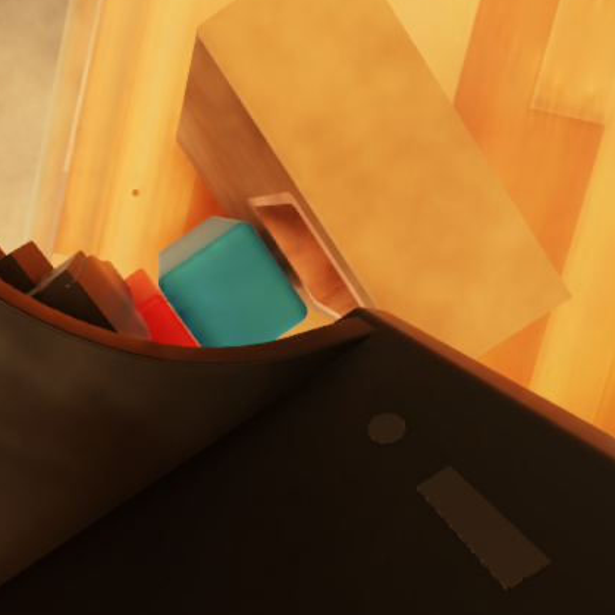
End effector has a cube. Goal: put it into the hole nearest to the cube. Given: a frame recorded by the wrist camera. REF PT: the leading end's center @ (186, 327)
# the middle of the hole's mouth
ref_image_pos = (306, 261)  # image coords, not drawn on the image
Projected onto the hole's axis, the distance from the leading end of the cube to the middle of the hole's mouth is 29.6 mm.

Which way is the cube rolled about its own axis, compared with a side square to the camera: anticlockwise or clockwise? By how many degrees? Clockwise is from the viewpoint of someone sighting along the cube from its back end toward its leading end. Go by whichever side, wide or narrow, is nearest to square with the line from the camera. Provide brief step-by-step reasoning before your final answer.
Across its leading end, its midline runs from (148, 276) to (221, 375)
Square to the camera, that would run from (148, 275) to (226, 382)
So it's rolled about 22° clockwise
Final answer: clockwise, 22°
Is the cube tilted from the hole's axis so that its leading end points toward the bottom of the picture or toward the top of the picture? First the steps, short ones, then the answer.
Leading end at (186, 327)
10 mm back along its center line: (149, 355)
If it were straight, that would be at (148, 352)
The difference has a component of 3.0 px toward the bottom of the picture
At about 4.68 px/mm, that's 3.0 / 4.68 = 0.6 mm
Its back end leans asin(0.6 / 10) = 3° that way, so its leading end points toward the top of the picture
Final answer: up
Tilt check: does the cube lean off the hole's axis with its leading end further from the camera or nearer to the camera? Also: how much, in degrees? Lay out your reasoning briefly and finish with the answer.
Leading end at (186, 327)
10 mm back along its center line: (149, 355)
If it were straight, that would be at (148, 352)
The difference has a component of 0.9 px nearer to the camera
At about 0.98 px/mm, that's 0.9 / 0.98 = 0.9 mm
Its back end leans asin(0.9 / 10) = 5° that way, so its leading end points further from the camera
Final answer: further, 5°
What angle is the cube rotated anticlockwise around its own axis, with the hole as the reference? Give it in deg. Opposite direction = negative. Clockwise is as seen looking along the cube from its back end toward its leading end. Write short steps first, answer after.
Across its leading end, its midline runs from (148, 276) to (221, 375)
Matched to the hole, that would run from (147, 275) to (223, 378)
So it's rolled about 7° clockwise
Final answer: -7
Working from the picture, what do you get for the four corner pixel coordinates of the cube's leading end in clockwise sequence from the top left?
(140, 264), (204, 350), (246, 410), (159, 293)
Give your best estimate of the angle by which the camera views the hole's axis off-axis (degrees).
78°
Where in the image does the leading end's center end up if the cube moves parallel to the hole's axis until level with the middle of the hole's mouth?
(299, 252)
